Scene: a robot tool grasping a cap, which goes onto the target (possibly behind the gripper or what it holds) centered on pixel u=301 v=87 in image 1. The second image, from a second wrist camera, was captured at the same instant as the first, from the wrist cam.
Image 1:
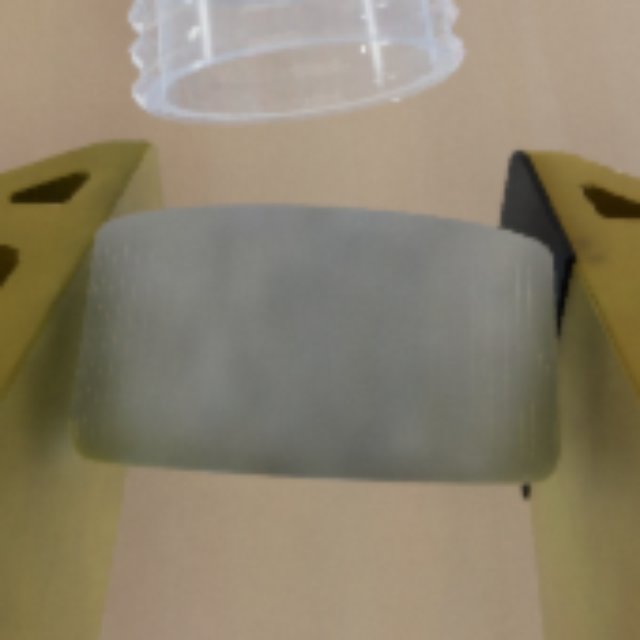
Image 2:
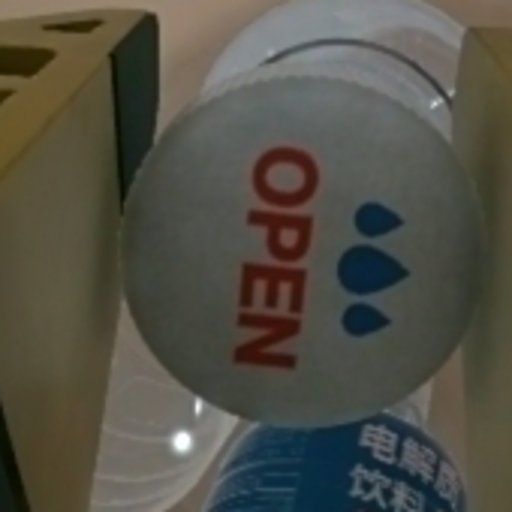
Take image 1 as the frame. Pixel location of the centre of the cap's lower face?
(324, 250)
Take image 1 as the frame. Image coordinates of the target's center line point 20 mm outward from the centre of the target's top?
(332, 339)
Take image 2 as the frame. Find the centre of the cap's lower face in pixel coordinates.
(301, 227)
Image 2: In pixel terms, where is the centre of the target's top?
(323, 181)
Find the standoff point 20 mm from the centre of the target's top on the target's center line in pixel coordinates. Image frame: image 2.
(295, 200)
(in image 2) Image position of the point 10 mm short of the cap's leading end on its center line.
(302, 251)
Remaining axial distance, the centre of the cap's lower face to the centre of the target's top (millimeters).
13.7 mm
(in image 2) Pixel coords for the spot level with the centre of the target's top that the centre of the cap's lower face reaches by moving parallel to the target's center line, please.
(319, 210)
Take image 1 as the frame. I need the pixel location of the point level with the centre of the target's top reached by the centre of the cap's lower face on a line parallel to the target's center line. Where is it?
(303, 77)
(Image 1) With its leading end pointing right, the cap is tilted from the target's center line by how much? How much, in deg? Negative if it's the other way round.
10
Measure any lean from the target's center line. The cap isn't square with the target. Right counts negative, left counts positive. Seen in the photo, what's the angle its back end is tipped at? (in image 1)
10°
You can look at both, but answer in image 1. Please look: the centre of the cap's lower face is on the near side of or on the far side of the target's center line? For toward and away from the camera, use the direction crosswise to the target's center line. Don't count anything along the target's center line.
near side
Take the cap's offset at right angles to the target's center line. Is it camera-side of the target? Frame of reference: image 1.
Yes.
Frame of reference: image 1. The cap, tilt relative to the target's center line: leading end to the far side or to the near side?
far side
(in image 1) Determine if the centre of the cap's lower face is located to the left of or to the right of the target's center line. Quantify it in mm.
0.2 mm right
